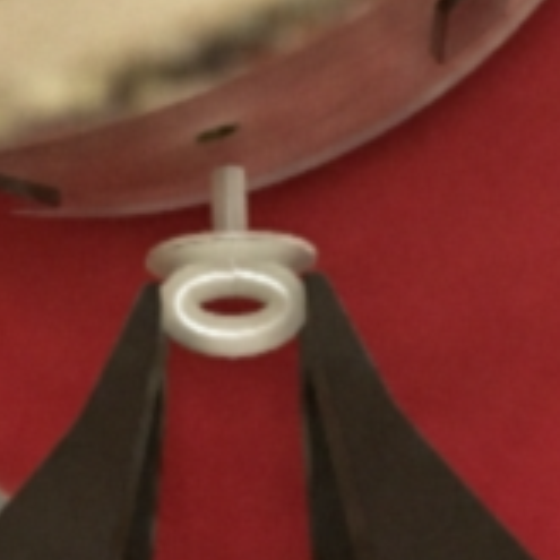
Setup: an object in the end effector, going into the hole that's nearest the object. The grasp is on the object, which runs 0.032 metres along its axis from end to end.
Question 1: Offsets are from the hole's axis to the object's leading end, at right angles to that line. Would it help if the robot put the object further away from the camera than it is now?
No

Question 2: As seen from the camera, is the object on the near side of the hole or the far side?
far

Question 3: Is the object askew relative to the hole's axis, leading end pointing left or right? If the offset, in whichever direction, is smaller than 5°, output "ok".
right

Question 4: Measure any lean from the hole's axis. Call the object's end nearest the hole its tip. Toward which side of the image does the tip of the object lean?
Right

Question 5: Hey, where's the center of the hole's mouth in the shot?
[217, 135]

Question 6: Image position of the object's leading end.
[227, 172]

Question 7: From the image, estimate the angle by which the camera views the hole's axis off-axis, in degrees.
77.3°

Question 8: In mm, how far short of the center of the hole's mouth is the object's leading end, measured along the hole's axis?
5 mm

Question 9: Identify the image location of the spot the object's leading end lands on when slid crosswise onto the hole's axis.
[226, 164]

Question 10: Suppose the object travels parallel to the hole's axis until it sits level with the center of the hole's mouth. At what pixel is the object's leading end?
[218, 144]

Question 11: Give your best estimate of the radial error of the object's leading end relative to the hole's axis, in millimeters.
8 mm
